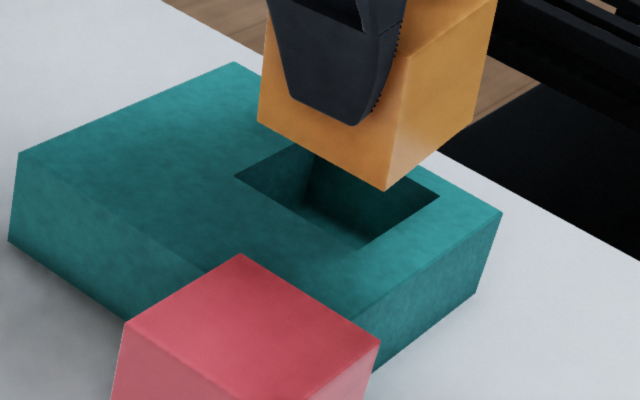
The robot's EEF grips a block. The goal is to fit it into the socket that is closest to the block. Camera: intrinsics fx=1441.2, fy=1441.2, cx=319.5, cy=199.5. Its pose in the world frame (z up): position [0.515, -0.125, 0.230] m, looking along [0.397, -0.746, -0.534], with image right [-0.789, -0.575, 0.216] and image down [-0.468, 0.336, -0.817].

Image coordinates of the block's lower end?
[365, 122]

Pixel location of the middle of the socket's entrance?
[338, 186]

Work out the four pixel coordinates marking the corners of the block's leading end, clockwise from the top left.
[255, 121], [349, 57], [472, 122], [383, 193]

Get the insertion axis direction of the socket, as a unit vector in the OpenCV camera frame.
[-0.22, 0.82, 0.53]

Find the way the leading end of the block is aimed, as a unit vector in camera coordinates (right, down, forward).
[-0.11, 0.76, 0.64]

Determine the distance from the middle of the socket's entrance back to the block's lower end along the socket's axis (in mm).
23 mm

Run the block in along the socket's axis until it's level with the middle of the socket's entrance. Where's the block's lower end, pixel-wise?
[345, 196]

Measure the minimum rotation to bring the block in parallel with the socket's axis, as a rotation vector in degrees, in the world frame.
[9, -1, 0]

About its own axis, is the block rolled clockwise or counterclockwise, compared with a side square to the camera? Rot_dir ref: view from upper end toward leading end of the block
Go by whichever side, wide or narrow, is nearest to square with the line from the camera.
Clockwise

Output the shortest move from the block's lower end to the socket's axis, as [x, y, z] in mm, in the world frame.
[3.9, -2.5, 0.0]

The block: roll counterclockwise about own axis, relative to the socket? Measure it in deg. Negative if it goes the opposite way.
0

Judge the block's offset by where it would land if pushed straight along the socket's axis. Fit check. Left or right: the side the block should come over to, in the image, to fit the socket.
Left

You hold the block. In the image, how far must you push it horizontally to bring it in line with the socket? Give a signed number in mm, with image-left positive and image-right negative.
+2 mm

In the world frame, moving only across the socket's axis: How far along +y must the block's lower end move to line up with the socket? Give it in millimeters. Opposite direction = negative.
-2

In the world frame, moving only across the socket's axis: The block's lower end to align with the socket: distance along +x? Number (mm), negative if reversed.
4

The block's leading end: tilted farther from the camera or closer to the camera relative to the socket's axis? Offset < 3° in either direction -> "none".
Farther

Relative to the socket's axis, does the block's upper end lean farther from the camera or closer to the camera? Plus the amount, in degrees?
Closer, 8°

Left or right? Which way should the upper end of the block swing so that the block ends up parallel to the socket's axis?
Right

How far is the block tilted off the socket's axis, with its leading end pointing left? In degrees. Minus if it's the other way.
-5

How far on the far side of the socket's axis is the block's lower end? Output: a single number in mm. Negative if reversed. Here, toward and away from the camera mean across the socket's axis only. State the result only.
-4
